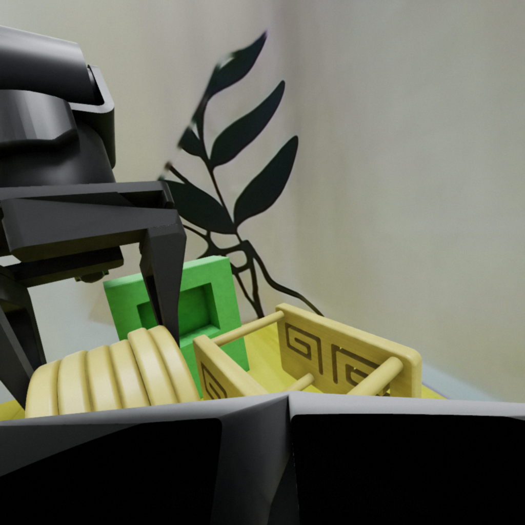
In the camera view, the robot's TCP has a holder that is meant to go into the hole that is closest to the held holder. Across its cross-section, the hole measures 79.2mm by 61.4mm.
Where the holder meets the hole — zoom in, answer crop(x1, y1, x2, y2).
crop(50, 220, 340, 510)
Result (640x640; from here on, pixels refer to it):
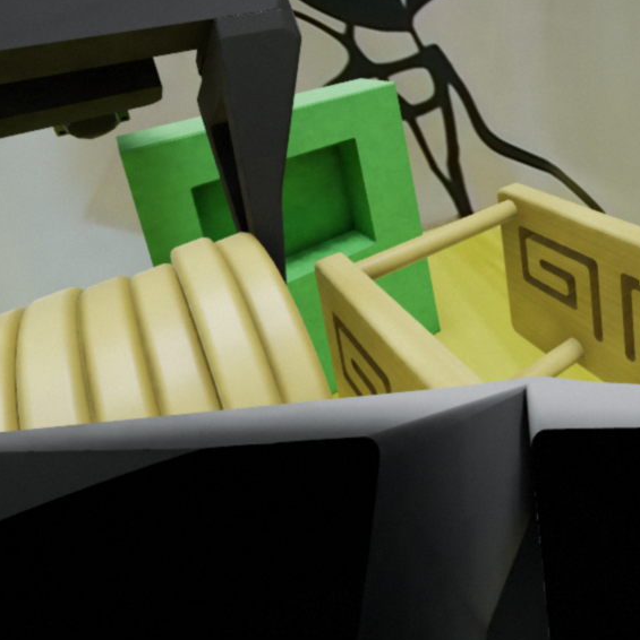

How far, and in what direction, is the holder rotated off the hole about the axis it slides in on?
2 degrees clockwise

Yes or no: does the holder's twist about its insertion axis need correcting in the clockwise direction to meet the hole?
No
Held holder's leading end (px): (435, 294)
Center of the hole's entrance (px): (293, 218)
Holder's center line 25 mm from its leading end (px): (477, 327)
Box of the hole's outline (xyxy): [189, 137, 376, 310]
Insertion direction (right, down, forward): [-0.58, -0.07, 0.81]
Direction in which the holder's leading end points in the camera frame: [-0.58, -0.09, 0.81]
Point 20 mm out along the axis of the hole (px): (306, 230)
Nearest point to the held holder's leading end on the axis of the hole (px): (390, 302)
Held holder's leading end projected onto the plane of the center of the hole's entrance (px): (327, 216)
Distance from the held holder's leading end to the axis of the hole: 17.4 mm
